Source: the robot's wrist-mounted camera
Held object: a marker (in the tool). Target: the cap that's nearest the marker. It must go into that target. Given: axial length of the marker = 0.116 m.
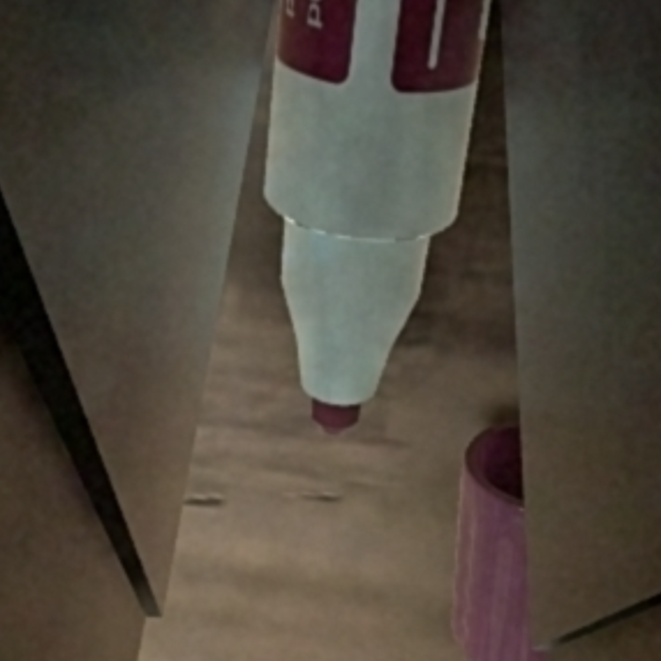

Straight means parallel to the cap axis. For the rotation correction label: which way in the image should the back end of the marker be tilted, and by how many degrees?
Left, 3.9°
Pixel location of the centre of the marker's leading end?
(333, 428)
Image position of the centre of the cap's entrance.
(546, 463)
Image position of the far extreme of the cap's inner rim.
(544, 425)
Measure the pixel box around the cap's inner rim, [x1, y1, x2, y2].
[475, 425, 618, 506]
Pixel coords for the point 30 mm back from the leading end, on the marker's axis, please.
(367, 139)
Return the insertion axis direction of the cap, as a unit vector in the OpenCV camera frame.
[-0.03, 0.88, 0.48]
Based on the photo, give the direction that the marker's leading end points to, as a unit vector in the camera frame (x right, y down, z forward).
[-0.10, 0.87, 0.48]
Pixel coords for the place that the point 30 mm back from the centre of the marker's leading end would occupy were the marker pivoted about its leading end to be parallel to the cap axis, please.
(344, 138)
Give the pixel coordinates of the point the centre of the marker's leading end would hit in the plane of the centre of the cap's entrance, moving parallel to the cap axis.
(332, 457)
